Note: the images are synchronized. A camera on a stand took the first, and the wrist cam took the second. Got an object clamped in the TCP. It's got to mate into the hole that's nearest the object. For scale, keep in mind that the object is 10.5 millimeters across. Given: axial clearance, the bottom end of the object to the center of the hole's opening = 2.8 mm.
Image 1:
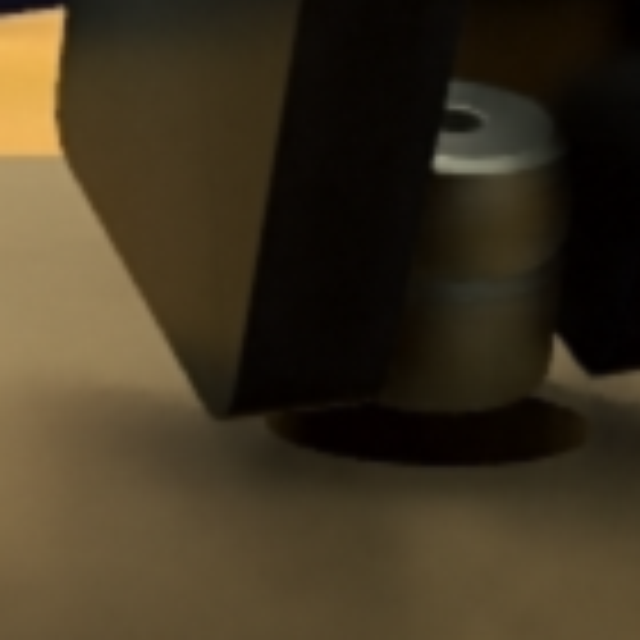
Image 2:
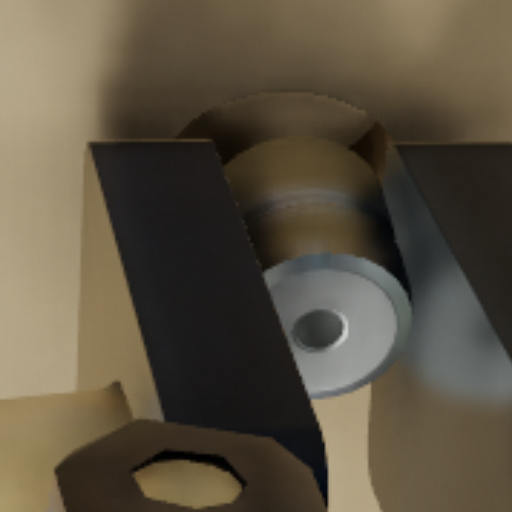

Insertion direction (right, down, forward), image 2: [0.02, -0.69, 0.72]
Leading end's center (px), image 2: [291, 209]
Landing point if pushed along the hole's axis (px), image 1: [420, 425]
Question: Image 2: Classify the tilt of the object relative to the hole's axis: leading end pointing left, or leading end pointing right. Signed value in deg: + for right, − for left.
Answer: -4
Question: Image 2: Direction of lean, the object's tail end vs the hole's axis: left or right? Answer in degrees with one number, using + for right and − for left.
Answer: 4
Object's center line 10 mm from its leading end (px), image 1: [448, 139]
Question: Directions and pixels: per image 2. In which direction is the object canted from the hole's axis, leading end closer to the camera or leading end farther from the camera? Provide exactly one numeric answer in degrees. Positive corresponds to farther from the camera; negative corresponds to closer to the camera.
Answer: 12
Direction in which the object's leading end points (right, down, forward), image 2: [-0.02, -0.52, 0.85]
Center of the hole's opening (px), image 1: [427, 422]
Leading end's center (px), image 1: [423, 360]
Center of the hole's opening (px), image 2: [278, 175]
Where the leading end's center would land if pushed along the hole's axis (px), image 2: [287, 172]
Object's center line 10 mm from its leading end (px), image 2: [317, 320]
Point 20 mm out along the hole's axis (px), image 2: [308, 458]
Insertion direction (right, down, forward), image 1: [0.00, 0.95, 0.32]
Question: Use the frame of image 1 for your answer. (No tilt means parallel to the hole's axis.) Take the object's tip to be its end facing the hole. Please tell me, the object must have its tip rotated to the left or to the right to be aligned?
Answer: To the right.
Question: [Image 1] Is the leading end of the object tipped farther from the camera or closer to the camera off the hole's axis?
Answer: Farther
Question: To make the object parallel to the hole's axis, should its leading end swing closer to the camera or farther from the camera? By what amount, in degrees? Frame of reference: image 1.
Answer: Closer, 12°
